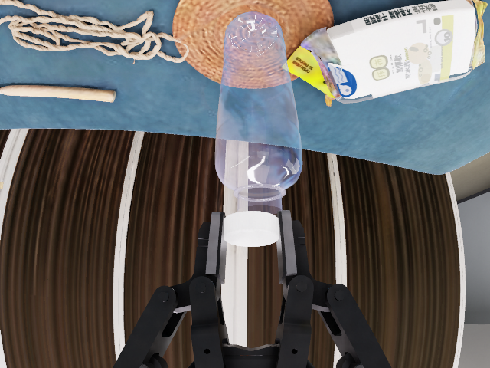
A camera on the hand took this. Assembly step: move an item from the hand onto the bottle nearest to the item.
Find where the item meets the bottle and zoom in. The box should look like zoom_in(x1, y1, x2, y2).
zoom_in(170, 150, 310, 290)
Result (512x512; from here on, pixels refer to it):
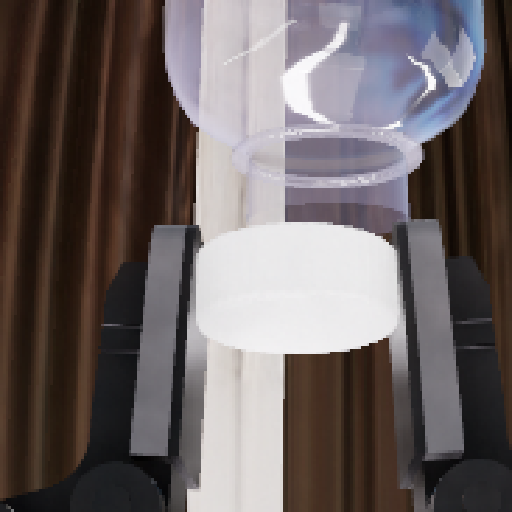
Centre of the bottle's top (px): (327, 163)
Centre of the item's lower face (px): (296, 262)
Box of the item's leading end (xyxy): [195, 221, 398, 294]
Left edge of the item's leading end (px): (196, 263)
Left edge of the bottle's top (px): (230, 164)
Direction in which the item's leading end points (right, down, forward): [0.00, -0.86, 0.51]
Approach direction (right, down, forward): [0.00, -0.94, 0.34]
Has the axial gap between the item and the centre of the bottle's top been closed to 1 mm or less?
No
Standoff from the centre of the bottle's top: 16 mm
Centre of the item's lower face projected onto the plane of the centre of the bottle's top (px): (296, 165)
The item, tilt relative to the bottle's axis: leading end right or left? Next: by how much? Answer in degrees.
0 deg
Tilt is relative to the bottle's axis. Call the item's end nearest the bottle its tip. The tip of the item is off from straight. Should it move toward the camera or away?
toward
